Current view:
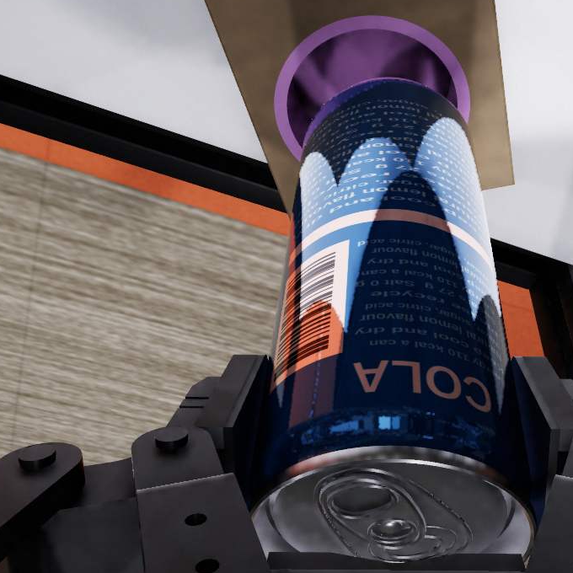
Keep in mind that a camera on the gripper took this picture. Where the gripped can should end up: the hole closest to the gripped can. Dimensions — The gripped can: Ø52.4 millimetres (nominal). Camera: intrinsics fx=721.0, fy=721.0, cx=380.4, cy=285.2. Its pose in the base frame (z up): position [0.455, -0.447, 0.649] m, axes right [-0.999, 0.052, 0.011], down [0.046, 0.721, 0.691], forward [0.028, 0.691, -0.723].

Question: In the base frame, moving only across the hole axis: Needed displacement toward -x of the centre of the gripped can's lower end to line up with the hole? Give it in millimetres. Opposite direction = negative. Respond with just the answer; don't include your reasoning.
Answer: -5
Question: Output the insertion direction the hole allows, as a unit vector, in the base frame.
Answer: [0.00, 0.00, -1.00]
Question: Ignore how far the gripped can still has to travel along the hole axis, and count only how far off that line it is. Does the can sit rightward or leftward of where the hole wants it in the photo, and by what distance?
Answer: Rightward, 5 mm
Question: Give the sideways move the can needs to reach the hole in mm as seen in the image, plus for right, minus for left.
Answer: -5 mm
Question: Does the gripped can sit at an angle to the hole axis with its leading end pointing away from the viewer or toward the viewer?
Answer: Away
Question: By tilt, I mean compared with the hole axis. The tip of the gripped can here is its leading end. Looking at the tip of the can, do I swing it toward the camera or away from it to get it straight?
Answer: Toward
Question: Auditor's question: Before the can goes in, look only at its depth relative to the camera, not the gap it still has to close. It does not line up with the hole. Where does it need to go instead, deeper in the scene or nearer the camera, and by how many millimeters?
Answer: Nearer the camera, 5 mm
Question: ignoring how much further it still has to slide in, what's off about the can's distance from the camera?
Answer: it's too far
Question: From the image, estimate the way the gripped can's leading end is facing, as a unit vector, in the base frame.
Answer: [-0.01, 0.03, -1.00]
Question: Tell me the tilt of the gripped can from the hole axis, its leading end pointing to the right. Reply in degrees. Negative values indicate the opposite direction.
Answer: 0.9
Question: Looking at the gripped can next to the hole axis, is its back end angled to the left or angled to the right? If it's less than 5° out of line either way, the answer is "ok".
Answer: ok
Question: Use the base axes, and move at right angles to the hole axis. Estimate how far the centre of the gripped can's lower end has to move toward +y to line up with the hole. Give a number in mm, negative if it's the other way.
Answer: -5
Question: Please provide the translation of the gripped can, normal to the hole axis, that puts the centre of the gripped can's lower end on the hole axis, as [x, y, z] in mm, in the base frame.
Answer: [4.6, -5.4, 0.0]
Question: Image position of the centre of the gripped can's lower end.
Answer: (388, 144)
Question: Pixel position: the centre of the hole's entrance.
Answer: (372, 111)
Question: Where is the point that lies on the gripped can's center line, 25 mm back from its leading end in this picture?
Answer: (388, 190)
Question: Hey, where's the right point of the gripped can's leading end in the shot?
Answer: (462, 143)
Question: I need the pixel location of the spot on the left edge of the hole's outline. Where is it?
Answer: (287, 112)
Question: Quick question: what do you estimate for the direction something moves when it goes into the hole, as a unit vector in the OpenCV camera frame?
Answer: [-0.01, -0.69, 0.72]
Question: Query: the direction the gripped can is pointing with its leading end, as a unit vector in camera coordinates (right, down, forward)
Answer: [0.00, -0.67, 0.74]
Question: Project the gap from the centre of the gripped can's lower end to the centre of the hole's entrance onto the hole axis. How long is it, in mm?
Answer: 12 mm
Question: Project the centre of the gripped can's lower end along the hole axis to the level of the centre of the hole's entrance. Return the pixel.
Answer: (387, 125)
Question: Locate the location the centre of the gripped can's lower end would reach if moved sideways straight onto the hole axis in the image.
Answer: (372, 130)
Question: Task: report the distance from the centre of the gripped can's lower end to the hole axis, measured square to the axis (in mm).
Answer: 7 mm
